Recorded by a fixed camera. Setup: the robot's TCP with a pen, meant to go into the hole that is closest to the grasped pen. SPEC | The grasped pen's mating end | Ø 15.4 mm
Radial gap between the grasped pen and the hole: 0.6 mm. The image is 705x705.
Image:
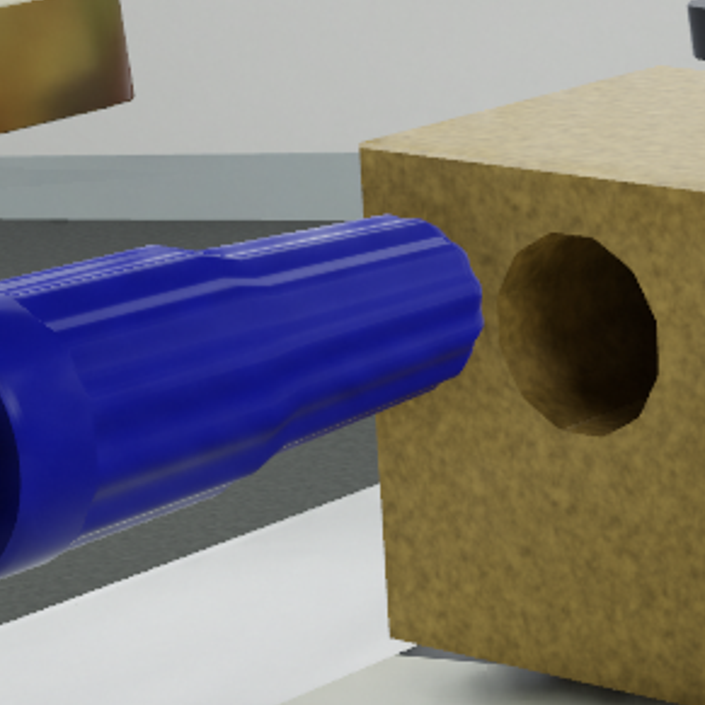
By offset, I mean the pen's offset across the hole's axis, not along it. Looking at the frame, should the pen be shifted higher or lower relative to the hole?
Lower

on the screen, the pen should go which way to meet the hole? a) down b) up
a
